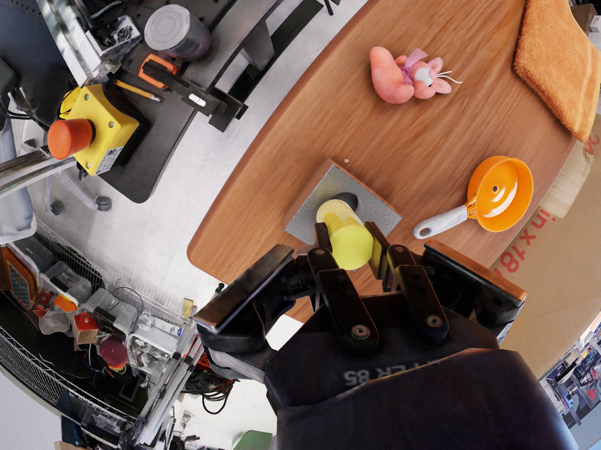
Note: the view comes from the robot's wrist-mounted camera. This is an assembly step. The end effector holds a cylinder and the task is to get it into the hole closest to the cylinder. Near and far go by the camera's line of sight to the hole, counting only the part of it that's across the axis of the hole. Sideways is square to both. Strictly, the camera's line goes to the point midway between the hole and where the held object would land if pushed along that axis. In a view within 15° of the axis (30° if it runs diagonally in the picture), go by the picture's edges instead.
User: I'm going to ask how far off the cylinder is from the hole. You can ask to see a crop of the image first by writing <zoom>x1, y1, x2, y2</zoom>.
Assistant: <zoom>270, 160, 380, 270</zoom>
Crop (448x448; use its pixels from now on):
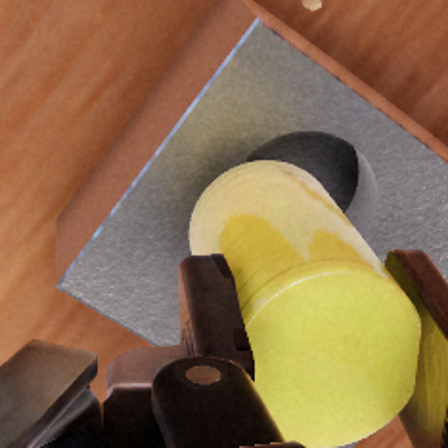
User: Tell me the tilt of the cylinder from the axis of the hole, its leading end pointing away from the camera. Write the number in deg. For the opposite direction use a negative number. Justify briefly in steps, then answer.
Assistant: If it were straight, the cylinder would be seen about 26° from end-on
It's seen about 21° from end-on
Its tail end leans 26 - 21 = 5° nearer to the camera, so its leading end points further from the camera
Final answer: 5
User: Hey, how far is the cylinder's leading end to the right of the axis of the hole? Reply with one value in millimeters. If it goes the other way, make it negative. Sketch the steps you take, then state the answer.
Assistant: Leading end at (262, 231), hole at (303, 205)
Gap along the axis ≈ 7.6 mm
Pushed straight in, it lands at (256, 216)
Its miss has a component of 46.8 px to the left
Scale that way ≈ 4.9 px/mm
Offset = 46.8 / 4.9 = 9.6 mm
Final answer: -9.6
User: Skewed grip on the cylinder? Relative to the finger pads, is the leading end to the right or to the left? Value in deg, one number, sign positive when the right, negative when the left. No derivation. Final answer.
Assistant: -1
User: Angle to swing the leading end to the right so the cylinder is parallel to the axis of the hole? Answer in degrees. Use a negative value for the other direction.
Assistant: 2
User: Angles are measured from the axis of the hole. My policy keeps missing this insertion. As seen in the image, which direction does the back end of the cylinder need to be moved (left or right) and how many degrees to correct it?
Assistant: Left, 2 degrees
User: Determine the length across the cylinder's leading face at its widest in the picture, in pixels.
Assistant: 149
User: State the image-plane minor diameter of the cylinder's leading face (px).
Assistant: 138
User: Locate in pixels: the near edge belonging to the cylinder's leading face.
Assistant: (231, 167)
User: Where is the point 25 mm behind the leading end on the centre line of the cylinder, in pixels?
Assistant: (286, 277)
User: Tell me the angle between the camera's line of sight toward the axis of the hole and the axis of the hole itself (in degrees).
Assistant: 25
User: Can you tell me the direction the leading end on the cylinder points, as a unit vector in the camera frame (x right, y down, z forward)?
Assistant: [-0.04, -0.35, 0.94]
